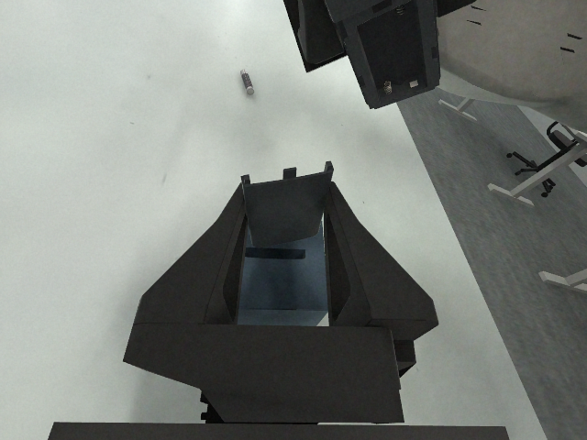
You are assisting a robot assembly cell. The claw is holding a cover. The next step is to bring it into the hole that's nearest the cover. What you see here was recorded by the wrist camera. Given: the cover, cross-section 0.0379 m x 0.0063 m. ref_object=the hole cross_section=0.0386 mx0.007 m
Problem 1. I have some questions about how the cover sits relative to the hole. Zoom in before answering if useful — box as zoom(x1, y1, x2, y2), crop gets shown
zoom(210, 140, 360, 290)
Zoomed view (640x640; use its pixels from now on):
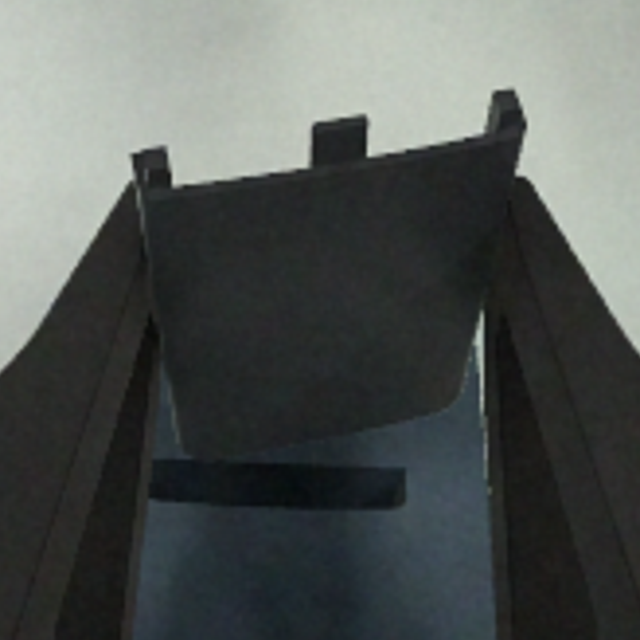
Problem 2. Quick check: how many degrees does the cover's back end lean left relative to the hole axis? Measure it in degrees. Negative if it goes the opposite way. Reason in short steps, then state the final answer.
Leading end at x=320, y=423
50 mm back along its center line: x=331, y=194
If it were straight, that would be at x=372, y=188
The difference has a component of 38.6 px left
At about 9.99 px/mm, that's 38.6 / 9.99 = 3.9 mm
Its back end leans asin(3.9 / 50) = 4° that way, so its leading end points right
Final answer: +4
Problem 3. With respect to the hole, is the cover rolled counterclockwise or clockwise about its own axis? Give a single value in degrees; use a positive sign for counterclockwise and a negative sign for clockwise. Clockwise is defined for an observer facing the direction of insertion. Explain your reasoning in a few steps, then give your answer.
Across its leading end, its midline runs from x=188, y=450 to x=448, y=397
Matched to the hole, that would run from x=186, y=422 to x=453, y=424
So it's rolled about 13° counterclockwise
Final answer: +13
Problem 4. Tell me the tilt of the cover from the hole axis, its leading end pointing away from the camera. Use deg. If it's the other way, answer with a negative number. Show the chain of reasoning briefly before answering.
Leading end at x=320, y=423
50 mm back along its center line: x=331, y=194
If it were straight, that would be at x=372, y=188
The difference has a component of 12.3 px closer to the camera
At about 7.88 px/mm, that's 12.3 / 7.88 = 1.6 mm
Its back end leans asin(1.6 / 50) = 2° that way, so its leading end points farther from the camera
Final answer: +2
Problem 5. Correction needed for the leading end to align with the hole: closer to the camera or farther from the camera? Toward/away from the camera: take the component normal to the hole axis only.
closer
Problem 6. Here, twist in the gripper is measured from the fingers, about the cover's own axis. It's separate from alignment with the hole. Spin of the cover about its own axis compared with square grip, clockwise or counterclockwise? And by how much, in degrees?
counterclockwise, 14 deg
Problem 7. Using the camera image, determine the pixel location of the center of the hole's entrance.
x=271, y=485
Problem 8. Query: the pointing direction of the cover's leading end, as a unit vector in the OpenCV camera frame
[-0.05, 0.51, 0.86]
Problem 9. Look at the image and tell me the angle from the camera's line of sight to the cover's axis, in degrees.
27 deg
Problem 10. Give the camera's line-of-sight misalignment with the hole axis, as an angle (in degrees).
26 deg
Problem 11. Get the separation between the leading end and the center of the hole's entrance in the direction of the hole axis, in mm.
15.4 mm
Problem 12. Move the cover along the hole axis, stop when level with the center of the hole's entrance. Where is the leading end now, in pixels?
x=309, y=474
